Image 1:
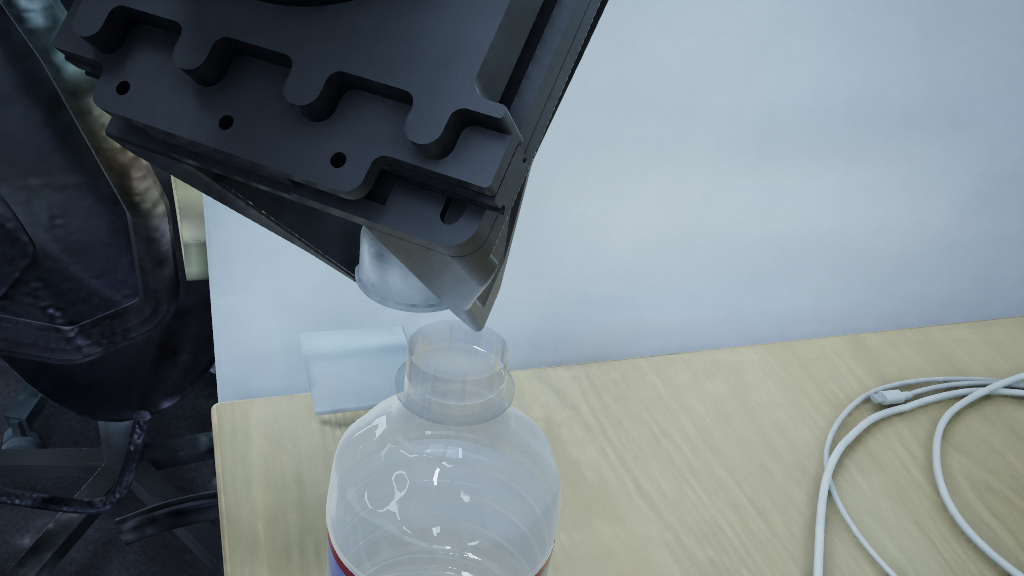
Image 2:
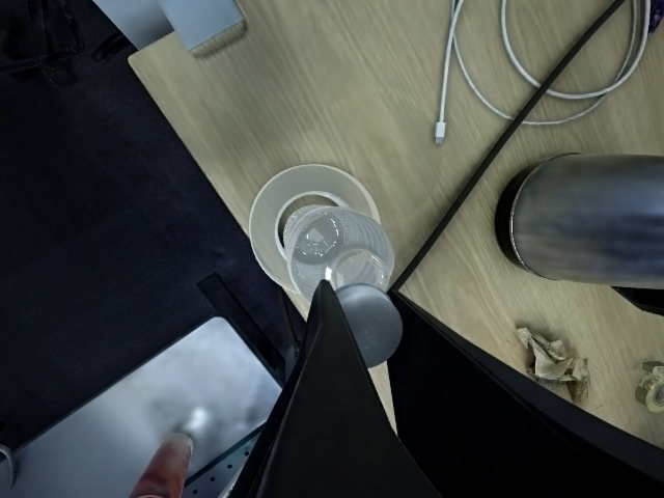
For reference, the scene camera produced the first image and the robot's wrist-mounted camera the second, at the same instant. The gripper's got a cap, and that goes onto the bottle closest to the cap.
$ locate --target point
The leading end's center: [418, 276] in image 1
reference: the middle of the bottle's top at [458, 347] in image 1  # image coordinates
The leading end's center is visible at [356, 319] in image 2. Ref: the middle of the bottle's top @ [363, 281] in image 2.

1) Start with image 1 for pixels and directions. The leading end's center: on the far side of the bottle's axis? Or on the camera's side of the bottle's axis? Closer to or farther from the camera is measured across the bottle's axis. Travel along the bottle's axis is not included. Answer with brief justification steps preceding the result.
Image 1: leading end at [418, 276], bottle at [458, 347]
Image 2: leading end at [356, 319], bottle at [363, 281]
Let g be the gap along the axis, d the offset away from image 1's camera, and s the offset to the right in image 1
s ≈ -10.7 mm
In image 1 it looks 15.5 mm out along the axis: 0.81 g + 0.59 d + 0.02 s = 15.5
In image 2 it looks 7.7 mm out along the axis: 0.38 g - 0.8 d + 0.47 s = 7.7
Solving: g = 23.0 mm, d = -5.0 mm
Final answer: camera's side
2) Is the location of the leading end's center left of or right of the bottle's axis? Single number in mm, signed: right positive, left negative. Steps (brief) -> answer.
Leading end at [418, 276], bottle at [458, 347]
Gap along the axis ≈ 23.1 mm
Pushed straight on, it lands at [413, 356]
Its miss has a component of 44.0 px left
Scale that way ≈ 4.1 px/mm
Offset = 44.0 / 4.1 = 10.7 mm
Final answer: -10.7
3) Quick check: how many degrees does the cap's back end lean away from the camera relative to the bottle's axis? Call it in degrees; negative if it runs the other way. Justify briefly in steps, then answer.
If it were straight, the cap would be seen about 58° from end-on
It's seen about 56° from end-on
Its back end leans 58 - 56 = 2° towards the camera, so its leading end points away from the camera
Final answer: -2
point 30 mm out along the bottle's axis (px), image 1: [467, 242]
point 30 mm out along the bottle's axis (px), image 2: [387, 304]
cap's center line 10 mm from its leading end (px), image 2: [364, 331]
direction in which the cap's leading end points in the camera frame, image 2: [-0.18, -0.19, 0.97]
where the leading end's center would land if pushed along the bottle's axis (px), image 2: [343, 298]
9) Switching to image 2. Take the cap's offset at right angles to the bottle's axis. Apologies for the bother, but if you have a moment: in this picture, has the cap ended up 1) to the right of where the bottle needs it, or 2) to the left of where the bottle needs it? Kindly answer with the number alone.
2
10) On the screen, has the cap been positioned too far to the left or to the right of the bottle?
It has been positioned too far to the left.
